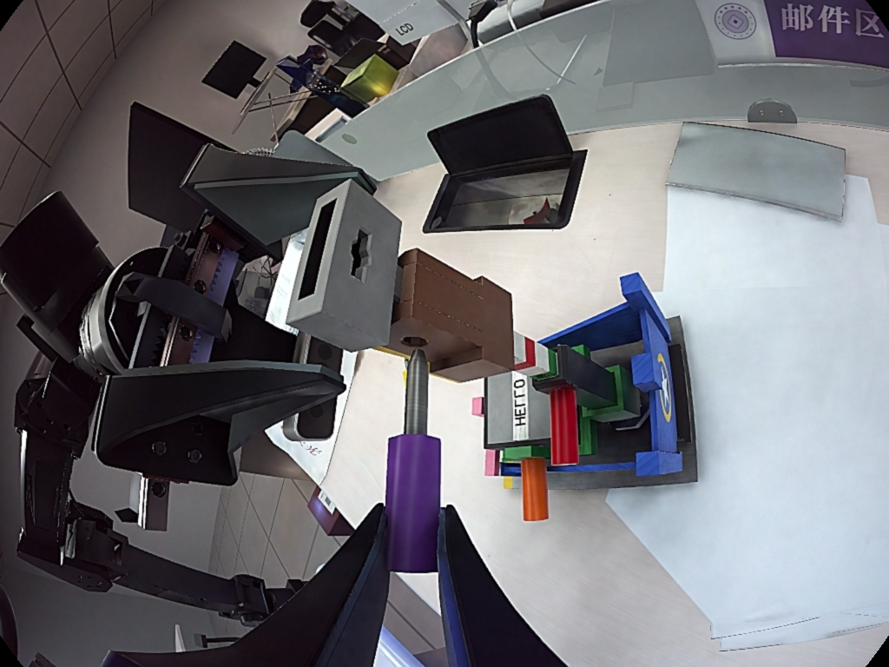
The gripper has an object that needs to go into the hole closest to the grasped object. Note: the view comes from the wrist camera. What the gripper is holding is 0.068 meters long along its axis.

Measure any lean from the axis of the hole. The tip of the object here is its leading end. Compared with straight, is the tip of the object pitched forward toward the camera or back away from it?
The tip is pitched back away from the camera.
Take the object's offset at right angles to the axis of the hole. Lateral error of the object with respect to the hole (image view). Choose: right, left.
Right
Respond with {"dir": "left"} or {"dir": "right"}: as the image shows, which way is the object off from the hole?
{"dir": "right"}
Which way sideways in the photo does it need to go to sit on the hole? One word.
left
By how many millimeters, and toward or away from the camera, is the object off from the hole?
1.6 mm away from the camera.
